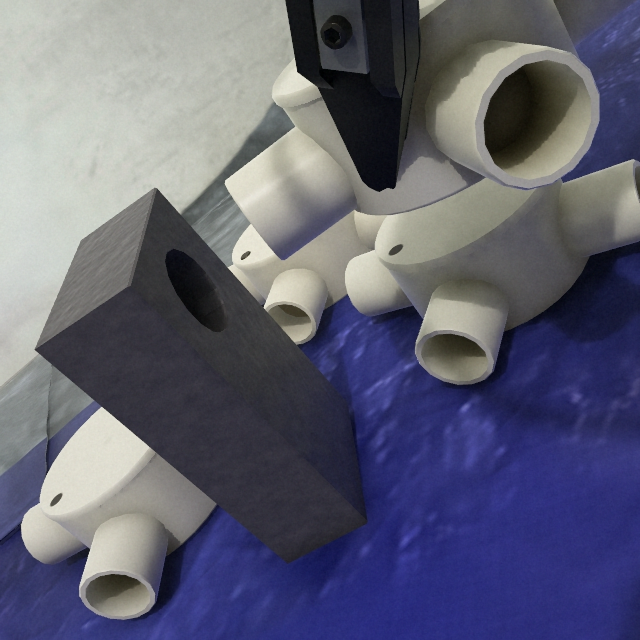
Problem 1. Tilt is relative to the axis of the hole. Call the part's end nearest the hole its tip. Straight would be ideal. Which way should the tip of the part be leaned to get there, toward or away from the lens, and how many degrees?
Away from the lens, 11°
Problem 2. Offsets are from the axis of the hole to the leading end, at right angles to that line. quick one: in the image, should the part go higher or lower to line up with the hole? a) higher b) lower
b
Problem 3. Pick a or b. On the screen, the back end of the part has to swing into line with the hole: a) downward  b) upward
a
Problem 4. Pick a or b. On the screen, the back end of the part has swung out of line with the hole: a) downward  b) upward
b
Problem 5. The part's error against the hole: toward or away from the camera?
Toward
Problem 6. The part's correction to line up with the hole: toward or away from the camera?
Away
